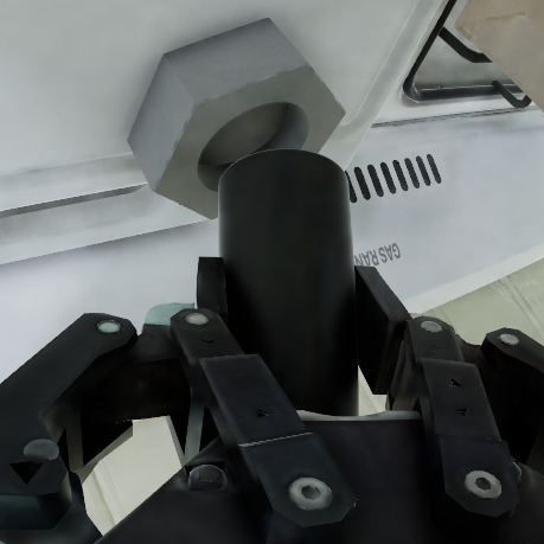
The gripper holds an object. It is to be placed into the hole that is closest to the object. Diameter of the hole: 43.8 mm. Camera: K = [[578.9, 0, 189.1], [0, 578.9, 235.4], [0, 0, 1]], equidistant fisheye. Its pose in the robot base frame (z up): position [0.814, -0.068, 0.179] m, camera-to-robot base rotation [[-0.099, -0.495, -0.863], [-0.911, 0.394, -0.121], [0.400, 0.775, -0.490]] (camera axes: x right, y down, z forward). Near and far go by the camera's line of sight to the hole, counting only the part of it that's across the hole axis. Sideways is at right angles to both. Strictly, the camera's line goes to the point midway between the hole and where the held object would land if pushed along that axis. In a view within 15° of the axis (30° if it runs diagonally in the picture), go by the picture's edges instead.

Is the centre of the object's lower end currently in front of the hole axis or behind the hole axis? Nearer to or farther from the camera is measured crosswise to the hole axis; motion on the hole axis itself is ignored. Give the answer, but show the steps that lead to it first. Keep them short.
Leading end at x=283, y=183, hole at x=254, y=150
Gap along the axis ≈ 21.1 mm
Pushed straight in, it lands at x=252, y=137
Its miss has a component of 11.4 px toward the viewer
Scale that way ≈ 1.64 px/mm
Offset = 11.4 / 1.64 = 7.0 mm
Answer: In front
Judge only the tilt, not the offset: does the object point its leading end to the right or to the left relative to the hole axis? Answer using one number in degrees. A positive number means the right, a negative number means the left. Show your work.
Leading end at x=283, y=183
50 mm back along its center line: x=287, y=336
If it were straight, that would be at x=366, y=315
The difference has a component of 77.6 px to the left
At about 3.57 px/mm, that's 77.6 / 3.57 = 21.7 mm
Its back end leans asin(21.7 / 50) = 26° that way, so its leading end points to the right
Answer: 26
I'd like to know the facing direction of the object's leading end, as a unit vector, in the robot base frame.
[0.04, -0.45, -0.89]
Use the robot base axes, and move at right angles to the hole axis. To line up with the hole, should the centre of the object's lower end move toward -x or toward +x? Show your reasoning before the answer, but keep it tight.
Move to the right ≈ -1.7 mm, along [0.34, -0.94, 0.00]
Move away from the viewer ≈ 6.9 mm, along [-0.94, -0.34, 0.00]
x: -1.7 × 0.34 + 6.9 × -0.94 = -7.1 mm
Answer: -x
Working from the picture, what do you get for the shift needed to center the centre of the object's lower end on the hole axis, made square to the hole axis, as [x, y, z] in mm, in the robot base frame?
[-7.1, -0.8, 0.0]
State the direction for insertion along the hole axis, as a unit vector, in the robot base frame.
[0.00, 0.00, -1.00]
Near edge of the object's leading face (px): x=263, y=147
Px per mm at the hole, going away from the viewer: 1.6
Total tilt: 27°
